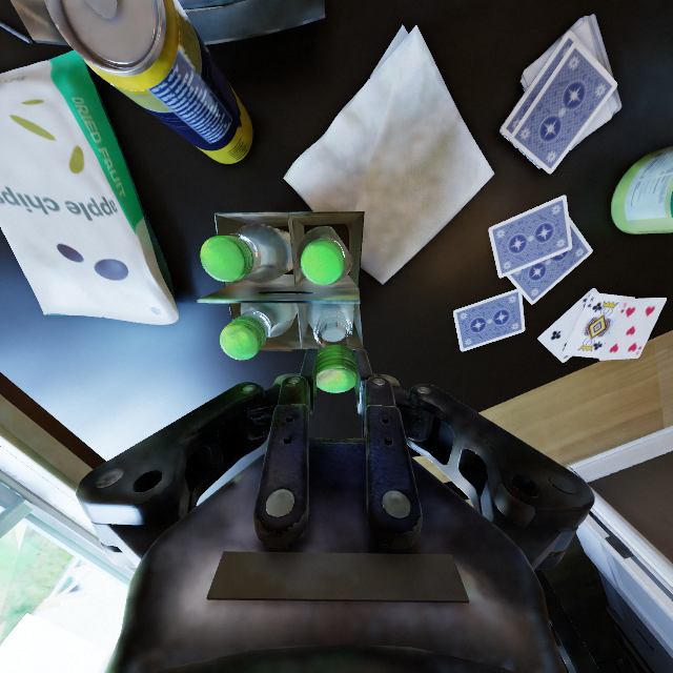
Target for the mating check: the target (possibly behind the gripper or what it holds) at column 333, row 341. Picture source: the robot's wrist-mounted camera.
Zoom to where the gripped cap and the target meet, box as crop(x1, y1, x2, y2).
crop(280, 300, 390, 410)
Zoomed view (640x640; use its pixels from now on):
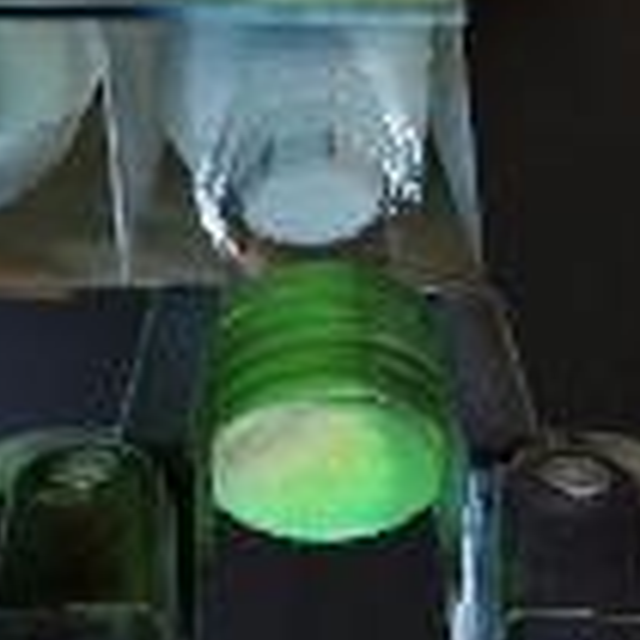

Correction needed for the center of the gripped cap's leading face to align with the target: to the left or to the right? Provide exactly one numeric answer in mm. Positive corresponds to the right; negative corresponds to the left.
-1
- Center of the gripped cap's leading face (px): (323, 340)
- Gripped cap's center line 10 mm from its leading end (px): (325, 414)

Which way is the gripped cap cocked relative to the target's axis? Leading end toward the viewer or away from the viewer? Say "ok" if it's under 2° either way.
Toward

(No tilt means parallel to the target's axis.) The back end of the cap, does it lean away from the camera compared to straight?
Yes
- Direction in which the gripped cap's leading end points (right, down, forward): [-0.03, -0.71, 0.71]
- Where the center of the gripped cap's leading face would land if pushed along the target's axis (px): (321, 310)
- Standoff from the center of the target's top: 8 mm
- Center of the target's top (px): (311, 242)

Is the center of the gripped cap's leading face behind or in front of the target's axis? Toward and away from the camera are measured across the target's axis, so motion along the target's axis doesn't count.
Behind

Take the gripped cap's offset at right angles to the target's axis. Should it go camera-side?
Yes.
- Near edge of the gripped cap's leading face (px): (319, 259)
